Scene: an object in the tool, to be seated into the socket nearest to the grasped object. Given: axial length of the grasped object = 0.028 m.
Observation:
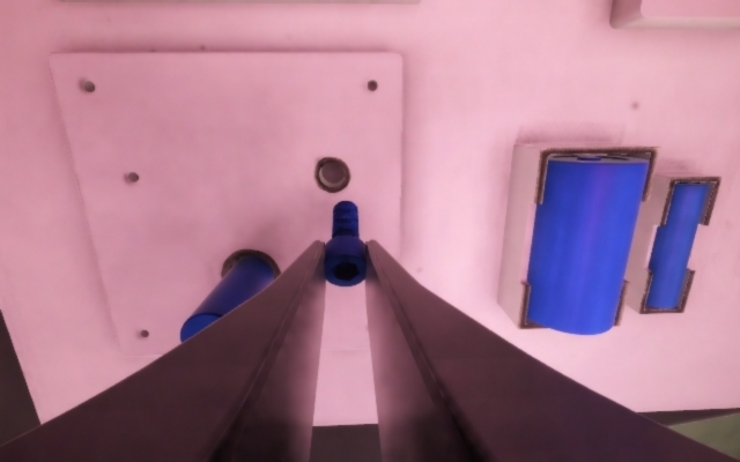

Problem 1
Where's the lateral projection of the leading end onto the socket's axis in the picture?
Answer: [329, 179]

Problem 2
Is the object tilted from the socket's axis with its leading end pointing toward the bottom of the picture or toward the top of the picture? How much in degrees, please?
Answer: Up, 23°

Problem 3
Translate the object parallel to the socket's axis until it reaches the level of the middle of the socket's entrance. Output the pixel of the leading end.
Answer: [346, 202]

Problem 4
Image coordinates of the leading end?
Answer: [345, 209]

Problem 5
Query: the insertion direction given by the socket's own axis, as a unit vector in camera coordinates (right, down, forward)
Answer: [-0.05, -0.29, 0.96]

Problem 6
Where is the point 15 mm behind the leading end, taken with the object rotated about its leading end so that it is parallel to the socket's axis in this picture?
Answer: [344, 221]

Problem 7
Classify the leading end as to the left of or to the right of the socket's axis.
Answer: Right

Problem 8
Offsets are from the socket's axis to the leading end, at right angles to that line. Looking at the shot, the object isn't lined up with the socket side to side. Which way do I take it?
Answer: Left

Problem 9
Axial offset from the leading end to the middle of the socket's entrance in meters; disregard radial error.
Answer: Hard to tell from nearly end-on: about 0.0050 to 0.0190 m. A look from the side would help.

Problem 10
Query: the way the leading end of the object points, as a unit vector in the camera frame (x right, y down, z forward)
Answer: [-0.05, -0.64, 0.77]

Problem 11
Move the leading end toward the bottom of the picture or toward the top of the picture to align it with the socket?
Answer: Up

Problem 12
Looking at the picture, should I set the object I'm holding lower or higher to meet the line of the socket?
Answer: higher

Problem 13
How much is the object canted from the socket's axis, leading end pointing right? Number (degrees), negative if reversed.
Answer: -1

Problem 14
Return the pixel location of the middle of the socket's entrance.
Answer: [331, 175]
